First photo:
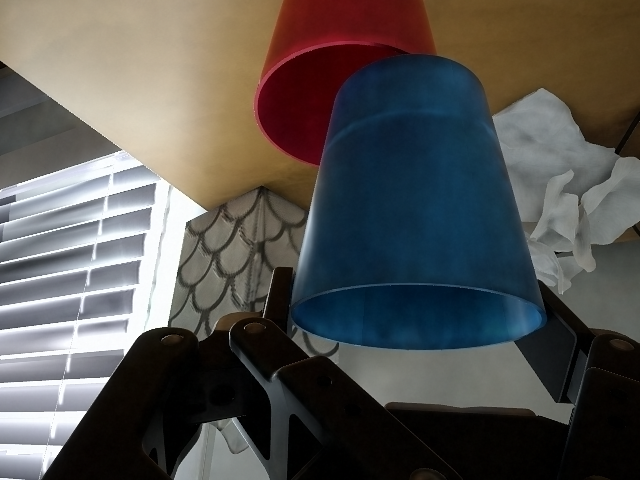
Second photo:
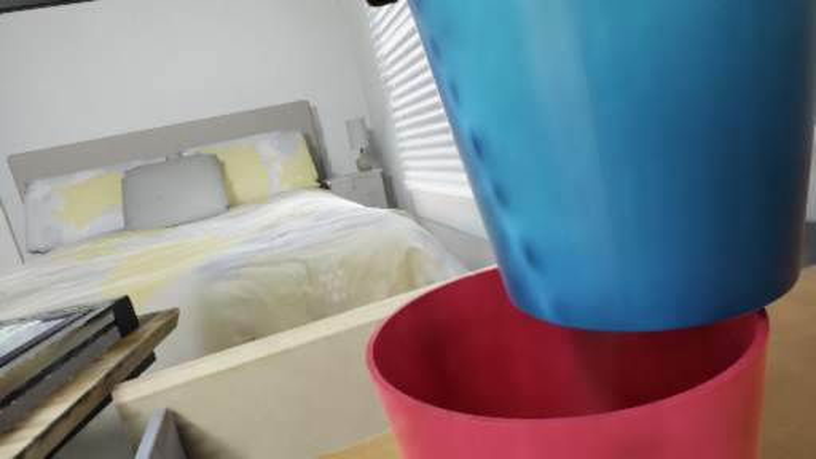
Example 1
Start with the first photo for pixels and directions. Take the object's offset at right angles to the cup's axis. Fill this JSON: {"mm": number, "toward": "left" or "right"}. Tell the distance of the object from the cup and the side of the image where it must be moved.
{"mm": 22.4, "toward": "left"}
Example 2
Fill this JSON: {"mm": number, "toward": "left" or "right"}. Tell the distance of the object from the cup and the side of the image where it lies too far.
{"mm": 22.4, "toward": "right"}
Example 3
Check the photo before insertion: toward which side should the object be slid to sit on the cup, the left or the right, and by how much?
The left, 22.4 mm
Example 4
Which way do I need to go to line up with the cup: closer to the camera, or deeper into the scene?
Deeper into the scene.
